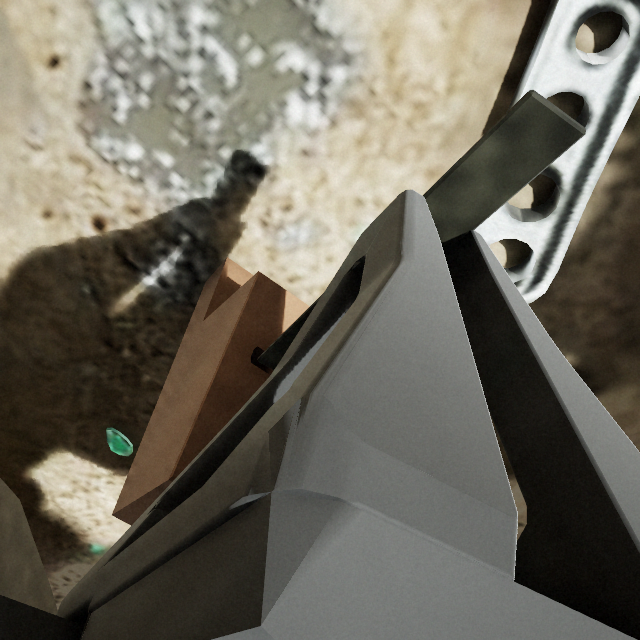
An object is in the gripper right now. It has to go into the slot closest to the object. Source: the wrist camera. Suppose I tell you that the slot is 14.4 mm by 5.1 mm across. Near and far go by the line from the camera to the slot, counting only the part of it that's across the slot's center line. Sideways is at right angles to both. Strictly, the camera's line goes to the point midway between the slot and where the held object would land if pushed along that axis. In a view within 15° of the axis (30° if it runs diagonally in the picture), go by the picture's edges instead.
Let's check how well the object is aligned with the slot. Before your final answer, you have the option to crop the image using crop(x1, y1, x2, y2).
crop(190, 300, 320, 430)
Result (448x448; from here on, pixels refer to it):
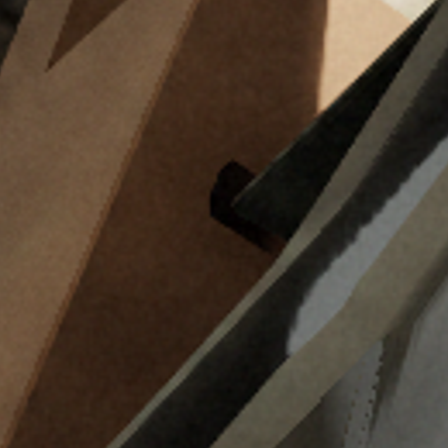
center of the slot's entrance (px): (299, 237)
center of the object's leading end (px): (301, 242)
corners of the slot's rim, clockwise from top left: (225, 155), (391, 262), (372, 320), (203, 212)
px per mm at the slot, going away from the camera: 11.1
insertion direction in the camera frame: [-0.58, 0.42, 0.70]
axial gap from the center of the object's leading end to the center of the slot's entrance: 6.8 mm
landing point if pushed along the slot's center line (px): (247, 279)
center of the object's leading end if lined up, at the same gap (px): (353, 200)
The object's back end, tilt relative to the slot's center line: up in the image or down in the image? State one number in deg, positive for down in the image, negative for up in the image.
-5
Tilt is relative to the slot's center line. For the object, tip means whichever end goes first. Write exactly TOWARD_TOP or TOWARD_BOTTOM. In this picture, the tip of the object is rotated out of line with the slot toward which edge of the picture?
TOWARD_BOTTOM
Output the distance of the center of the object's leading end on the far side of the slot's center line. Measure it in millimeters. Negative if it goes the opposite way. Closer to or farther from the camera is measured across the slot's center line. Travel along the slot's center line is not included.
-5.9
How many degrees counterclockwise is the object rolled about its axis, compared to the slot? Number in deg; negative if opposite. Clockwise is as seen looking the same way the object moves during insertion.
2
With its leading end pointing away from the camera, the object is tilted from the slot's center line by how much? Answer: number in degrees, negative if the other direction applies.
1
